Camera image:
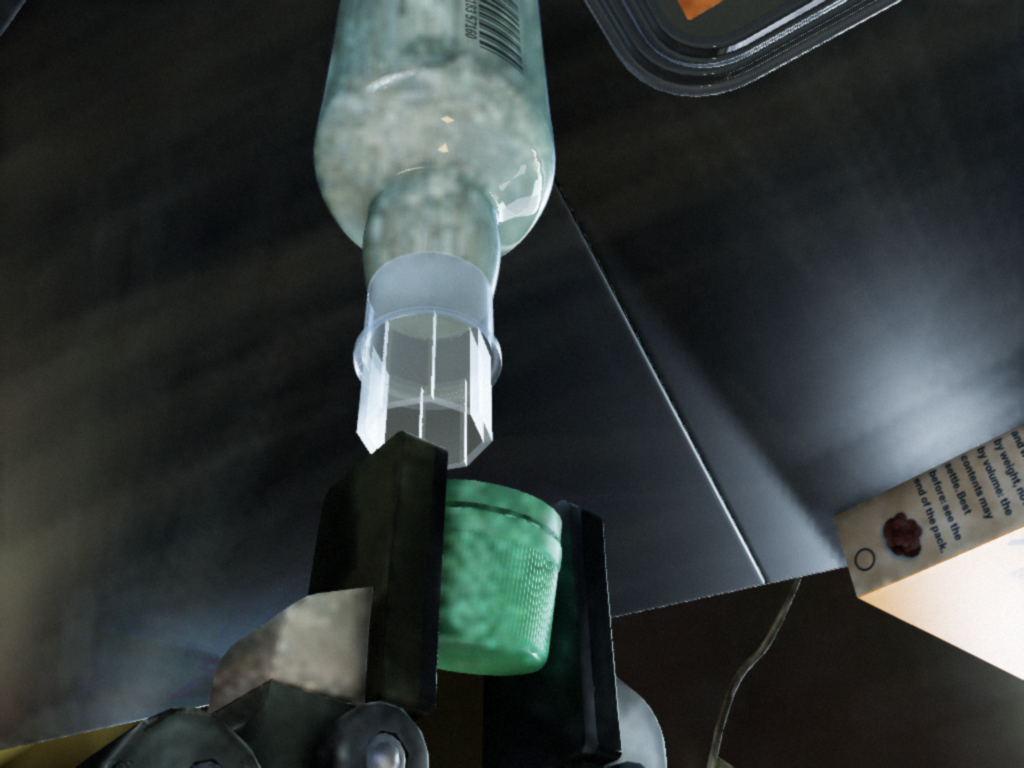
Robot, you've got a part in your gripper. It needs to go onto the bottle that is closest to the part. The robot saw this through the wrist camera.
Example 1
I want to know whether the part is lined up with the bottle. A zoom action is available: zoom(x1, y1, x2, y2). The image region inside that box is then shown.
zoom(290, 380, 660, 750)
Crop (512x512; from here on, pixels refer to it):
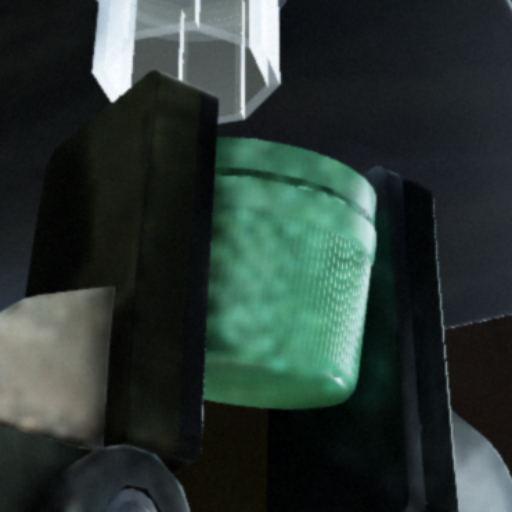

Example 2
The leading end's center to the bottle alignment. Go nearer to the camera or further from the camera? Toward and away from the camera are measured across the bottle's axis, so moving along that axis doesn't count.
Nearer

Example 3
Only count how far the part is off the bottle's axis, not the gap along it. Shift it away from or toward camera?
Toward

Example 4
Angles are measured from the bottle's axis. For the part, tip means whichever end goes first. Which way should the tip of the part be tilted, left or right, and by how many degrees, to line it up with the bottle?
Left, 9 degrees

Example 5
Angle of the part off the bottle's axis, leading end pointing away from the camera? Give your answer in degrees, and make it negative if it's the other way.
-10

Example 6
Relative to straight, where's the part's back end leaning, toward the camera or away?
It's leaning away from the camera.
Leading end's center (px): (260, 183)
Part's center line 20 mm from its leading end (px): (230, 371)
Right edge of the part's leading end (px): (375, 201)
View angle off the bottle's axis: 54°
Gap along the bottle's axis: 11.6 mm
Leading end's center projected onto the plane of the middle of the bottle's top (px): (260, 95)
